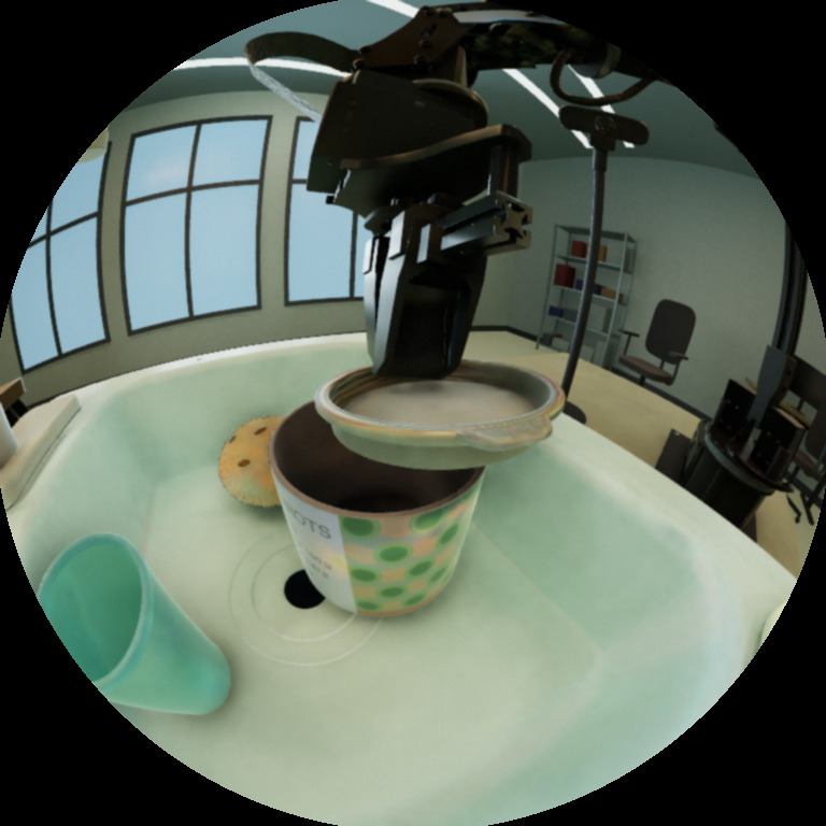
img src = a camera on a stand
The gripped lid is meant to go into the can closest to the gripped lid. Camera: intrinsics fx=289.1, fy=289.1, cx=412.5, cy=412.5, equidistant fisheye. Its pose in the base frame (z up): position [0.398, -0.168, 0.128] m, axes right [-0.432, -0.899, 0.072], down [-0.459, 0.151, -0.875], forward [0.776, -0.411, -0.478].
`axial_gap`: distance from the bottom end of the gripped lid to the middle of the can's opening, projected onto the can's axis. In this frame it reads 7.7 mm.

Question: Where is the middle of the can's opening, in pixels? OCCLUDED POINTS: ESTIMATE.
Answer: (378, 433)
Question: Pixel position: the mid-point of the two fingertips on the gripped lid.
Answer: (403, 374)
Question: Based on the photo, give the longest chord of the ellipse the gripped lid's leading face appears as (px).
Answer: 215 px
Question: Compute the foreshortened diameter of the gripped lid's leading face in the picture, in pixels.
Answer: 87 px
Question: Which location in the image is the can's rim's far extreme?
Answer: (388, 390)
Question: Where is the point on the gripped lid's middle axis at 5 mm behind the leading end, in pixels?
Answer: (439, 395)
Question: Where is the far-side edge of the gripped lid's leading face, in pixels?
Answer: (435, 383)
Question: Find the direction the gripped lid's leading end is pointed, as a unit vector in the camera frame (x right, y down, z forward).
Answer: [0.04, 0.93, 0.36]
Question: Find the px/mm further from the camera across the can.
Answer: 1.9
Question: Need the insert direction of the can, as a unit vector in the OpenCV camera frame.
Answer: [-0.07, 0.88, 0.48]
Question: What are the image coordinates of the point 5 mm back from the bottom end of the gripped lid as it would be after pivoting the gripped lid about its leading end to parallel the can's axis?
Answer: (442, 396)
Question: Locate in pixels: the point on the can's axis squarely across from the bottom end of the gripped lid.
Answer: (378, 409)
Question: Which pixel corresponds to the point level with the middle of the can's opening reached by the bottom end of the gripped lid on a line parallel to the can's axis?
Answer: (436, 436)
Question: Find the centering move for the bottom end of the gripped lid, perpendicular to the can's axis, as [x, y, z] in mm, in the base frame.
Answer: [6.9, 15.3, 0.0]
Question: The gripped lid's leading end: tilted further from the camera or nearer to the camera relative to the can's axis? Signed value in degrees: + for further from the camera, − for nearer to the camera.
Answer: -7
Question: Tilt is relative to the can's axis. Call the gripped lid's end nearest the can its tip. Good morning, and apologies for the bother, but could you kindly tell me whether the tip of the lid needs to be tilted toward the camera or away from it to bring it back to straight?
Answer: Away
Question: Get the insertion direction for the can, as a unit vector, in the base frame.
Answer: [0.00, 0.00, -1.00]
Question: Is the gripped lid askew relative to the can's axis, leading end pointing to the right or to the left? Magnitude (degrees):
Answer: Right, 6°
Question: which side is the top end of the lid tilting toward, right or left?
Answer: left
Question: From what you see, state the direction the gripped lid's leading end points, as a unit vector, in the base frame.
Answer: [-0.16, -0.04, -0.99]
